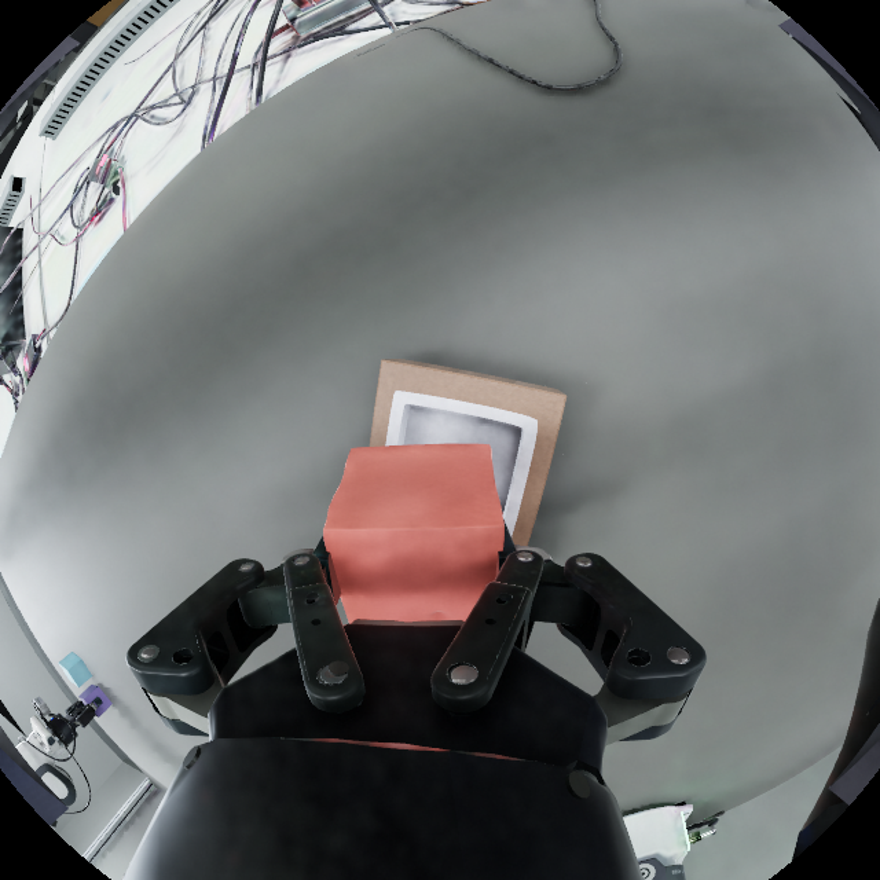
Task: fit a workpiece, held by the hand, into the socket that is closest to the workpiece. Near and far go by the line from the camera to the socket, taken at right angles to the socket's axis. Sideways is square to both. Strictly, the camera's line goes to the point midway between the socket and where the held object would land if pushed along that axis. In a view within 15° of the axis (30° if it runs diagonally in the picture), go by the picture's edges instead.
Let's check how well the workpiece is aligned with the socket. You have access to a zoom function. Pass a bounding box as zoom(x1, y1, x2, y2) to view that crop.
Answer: zoom(310, 330, 600, 620)
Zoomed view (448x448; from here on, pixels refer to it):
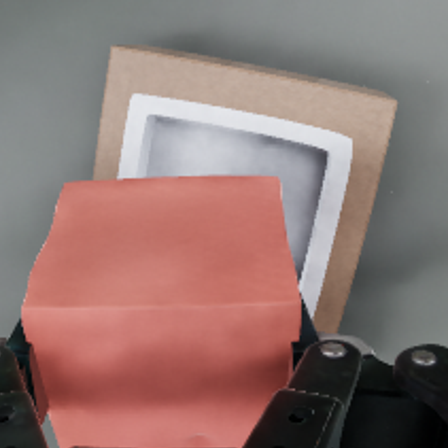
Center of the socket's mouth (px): (223, 215)
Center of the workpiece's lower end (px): (176, 262)
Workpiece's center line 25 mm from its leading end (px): (175, 313)
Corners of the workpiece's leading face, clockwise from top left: (60, 178), (285, 172), (275, 330), (86, 335)
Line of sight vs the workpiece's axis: 35°
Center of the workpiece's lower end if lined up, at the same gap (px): (211, 241)
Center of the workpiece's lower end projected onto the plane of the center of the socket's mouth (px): (192, 233)

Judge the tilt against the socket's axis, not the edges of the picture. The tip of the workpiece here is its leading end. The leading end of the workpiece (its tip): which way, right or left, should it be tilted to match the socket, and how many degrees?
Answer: Right, 15°

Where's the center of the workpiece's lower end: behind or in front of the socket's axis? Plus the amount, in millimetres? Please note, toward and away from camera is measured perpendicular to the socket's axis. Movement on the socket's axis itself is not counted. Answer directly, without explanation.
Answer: 11.5 mm behind

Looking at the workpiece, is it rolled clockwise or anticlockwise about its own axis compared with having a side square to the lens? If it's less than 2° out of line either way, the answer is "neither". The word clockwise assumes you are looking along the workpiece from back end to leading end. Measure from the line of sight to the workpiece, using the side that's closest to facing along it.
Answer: Anticlockwise

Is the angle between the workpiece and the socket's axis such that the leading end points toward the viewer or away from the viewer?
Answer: Toward

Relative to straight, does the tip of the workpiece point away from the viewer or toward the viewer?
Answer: toward

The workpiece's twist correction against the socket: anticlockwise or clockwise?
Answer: The twist correction is clockwise.
